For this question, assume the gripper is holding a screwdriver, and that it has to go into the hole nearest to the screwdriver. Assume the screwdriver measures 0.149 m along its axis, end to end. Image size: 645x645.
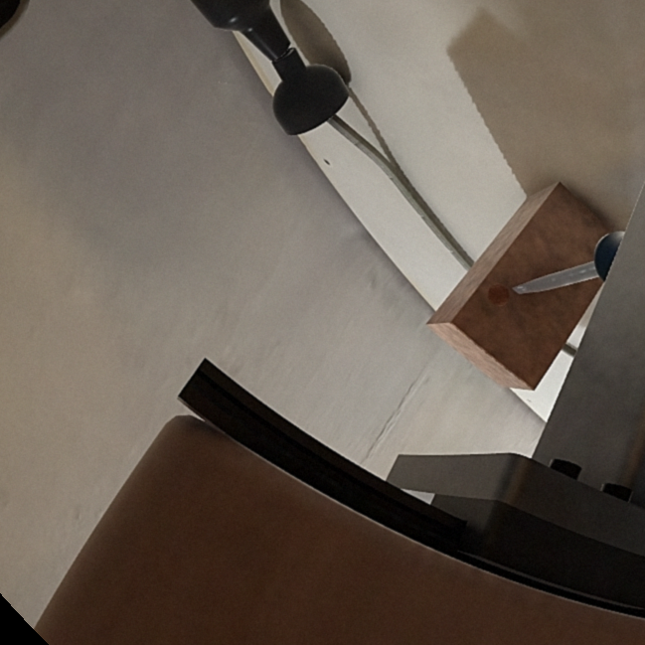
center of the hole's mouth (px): [498, 294]
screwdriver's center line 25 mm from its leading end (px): [548, 282]
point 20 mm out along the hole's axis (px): [521, 290]
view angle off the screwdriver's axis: 28°
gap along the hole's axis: 1.1 mm
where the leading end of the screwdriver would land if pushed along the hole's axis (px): [515, 291]

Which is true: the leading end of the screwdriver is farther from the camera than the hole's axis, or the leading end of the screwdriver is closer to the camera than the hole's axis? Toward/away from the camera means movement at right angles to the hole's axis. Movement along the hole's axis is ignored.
farther

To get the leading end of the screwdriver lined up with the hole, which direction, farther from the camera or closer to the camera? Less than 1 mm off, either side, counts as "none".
closer

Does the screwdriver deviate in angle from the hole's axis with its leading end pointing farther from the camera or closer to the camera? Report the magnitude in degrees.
2° closer

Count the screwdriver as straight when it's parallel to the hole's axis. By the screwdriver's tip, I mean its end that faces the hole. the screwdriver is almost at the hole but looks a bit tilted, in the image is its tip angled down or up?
its tip is angled down.

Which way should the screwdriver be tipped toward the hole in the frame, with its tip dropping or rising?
rising
